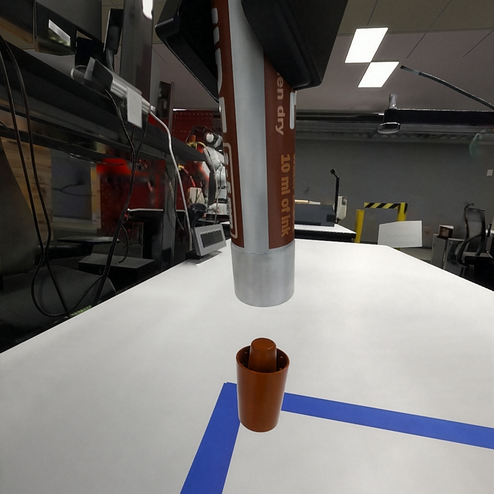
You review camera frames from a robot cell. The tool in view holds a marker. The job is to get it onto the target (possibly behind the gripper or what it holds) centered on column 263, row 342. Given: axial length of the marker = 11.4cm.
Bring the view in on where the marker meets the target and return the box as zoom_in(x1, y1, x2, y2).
zoom_in(120, 130, 410, 420)
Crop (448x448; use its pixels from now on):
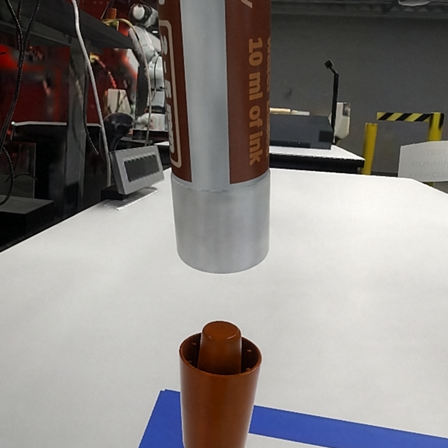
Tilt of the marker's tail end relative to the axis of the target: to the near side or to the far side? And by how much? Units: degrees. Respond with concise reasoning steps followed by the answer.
If it were straight, the marker would be seen about 72° from end-on
It's seen about 58° from end-on
Its tail end leans 72 - 58 = 14° to the near side, so its lower end points to the far side
So: near side, 14 degrees
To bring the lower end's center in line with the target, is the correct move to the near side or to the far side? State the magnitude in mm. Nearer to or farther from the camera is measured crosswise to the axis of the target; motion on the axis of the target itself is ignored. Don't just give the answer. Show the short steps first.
Lower end at (222, 247), target at (221, 328)
Gap along the axis ≈ 21.9 mm
Pushed straight on, it lands at (215, 351)
Its miss has a component of 23.0 px to the near side
Scale that way ≈ 2.43 px/mm
Offset = 23.0 / 2.43 = 9.5 mm
So: far side, 9.5 mm
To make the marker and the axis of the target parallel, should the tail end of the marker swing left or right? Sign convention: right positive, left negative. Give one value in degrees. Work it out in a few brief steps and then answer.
Lower end at (222, 247)
30 mm back along its center line: (217, 93)
If it were straight, that would be at (233, 90)
The difference has a component of 15.0 px left
At about 5.72 px/mm, that's 15.0 / 5.72 = 2.6 mm
Its tail end leans asin(2.6 / 30) = 5° that way, so its lower end points right
So: 5
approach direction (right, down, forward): [-0.06, 0.99, 0.15]
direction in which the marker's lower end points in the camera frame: [0.06, 0.92, 0.40]
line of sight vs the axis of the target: 62 degrees
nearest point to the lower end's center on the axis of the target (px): (228, 234)
